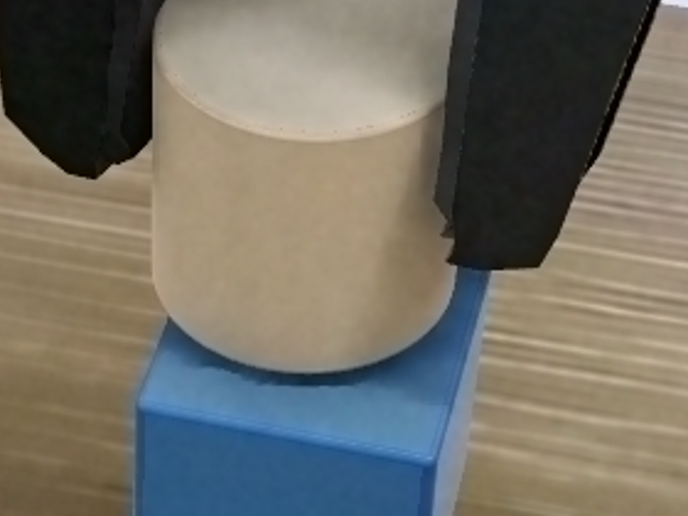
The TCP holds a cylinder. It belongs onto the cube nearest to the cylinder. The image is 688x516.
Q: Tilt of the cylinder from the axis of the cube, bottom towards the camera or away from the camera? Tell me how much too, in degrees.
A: 0 degrees

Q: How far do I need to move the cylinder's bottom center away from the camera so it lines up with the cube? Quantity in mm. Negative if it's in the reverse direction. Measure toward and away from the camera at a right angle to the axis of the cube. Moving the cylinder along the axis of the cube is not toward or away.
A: -7.1

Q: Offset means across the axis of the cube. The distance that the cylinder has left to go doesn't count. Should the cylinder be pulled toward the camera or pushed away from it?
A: pulled

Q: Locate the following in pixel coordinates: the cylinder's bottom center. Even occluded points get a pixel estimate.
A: [304, 269]

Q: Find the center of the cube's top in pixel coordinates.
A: [318, 330]

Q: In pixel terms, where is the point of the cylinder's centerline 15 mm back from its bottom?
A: [308, 150]

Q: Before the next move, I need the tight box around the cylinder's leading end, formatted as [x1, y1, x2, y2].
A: [151, 169, 455, 376]

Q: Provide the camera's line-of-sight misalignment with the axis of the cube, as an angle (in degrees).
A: 46

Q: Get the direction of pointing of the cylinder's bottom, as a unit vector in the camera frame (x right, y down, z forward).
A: [-0.03, 0.77, 0.64]

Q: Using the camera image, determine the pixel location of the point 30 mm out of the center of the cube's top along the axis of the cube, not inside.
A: [331, 86]

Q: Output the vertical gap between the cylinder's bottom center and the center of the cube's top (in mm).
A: 1.2

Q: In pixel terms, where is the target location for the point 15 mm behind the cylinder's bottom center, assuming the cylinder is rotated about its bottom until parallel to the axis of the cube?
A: [309, 151]

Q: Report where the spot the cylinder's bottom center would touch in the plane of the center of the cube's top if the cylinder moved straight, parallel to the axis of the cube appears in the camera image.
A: [303, 277]
